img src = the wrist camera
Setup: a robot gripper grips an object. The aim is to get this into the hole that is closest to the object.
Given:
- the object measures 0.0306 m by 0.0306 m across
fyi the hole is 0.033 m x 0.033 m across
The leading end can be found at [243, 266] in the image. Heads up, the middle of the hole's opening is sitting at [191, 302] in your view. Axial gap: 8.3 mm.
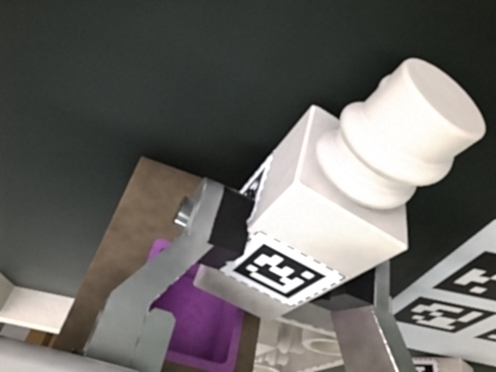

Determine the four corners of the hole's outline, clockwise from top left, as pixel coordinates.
[161, 246], [244, 272], [226, 365], [128, 339]
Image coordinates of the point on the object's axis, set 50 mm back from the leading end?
[326, 196]
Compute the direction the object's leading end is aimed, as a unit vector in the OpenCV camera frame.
[-0.45, 0.53, 0.72]
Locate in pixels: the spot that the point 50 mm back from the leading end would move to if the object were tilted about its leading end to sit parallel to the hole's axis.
[307, 198]
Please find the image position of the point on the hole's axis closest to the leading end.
[197, 296]
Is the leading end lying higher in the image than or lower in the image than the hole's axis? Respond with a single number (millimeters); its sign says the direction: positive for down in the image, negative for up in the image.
-12.3
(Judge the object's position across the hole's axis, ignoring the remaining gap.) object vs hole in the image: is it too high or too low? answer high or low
high
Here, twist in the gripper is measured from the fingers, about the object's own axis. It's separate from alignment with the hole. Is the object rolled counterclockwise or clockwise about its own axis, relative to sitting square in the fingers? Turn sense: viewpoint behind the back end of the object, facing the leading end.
Clockwise
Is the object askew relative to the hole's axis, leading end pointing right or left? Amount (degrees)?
Left, 7°
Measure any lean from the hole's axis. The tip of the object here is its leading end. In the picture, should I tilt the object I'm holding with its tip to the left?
No
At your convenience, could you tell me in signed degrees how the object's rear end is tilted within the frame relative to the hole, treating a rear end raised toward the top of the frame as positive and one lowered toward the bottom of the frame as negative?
+2°
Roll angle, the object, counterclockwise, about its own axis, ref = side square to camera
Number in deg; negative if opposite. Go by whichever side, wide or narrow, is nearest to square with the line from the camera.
28
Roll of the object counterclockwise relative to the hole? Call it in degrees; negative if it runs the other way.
-7
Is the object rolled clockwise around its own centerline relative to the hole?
Yes
